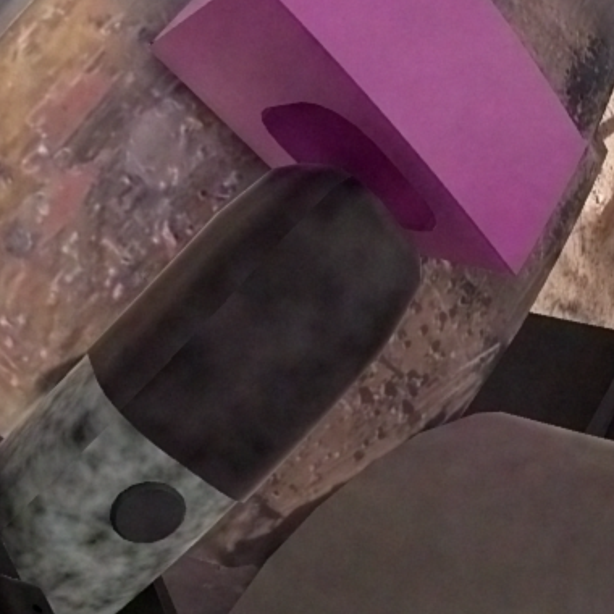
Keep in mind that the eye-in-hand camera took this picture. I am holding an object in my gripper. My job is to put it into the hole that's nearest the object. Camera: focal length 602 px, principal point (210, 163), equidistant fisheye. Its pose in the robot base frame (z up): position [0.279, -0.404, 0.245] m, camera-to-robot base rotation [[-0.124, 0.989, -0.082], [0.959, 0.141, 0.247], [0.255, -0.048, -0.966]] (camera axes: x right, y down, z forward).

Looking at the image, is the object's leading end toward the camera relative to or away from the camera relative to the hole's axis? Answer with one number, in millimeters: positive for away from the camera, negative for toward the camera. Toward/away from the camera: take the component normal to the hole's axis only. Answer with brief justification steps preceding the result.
Leading end at (356, 212), hole at (344, 169)
Gap along the axis ≈ 12.8 mm
Pushed straight in, it lands at (379, 180)
Its miss has a component of 12.4 px toward the camera
Scale that way ≈ 1.06 px/mm
Offset = 12.4 / 1.06 = 11.7 mm
Answer: -11.7
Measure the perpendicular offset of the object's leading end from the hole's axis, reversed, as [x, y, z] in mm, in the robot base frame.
[-3.3, -5.0, -15.1]
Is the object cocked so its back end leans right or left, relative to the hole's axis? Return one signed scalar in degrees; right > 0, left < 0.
-4
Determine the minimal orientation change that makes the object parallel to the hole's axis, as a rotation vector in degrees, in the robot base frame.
[-1, -1, 3]
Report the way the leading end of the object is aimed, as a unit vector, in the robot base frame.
[-0.80, 0.60, 0.02]
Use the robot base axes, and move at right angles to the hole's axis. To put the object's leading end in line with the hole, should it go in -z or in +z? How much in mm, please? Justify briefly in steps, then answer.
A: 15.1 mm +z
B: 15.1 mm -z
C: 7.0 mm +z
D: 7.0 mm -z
Move right ≈ -11.2 mm, along [0.51, 0.77, 0.37]
Move away from the camera ≈ 11.8 mm, along [0.21, 0.31, -0.93]
z: -11.2 × 0.37 + 11.8 × -0.93 = -15.1 mm
Answer: B
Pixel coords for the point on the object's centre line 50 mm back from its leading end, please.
(247, 335)
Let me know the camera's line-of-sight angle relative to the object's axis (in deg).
73°
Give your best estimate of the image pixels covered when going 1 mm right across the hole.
3.0
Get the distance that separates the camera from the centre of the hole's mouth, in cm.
20.2 cm
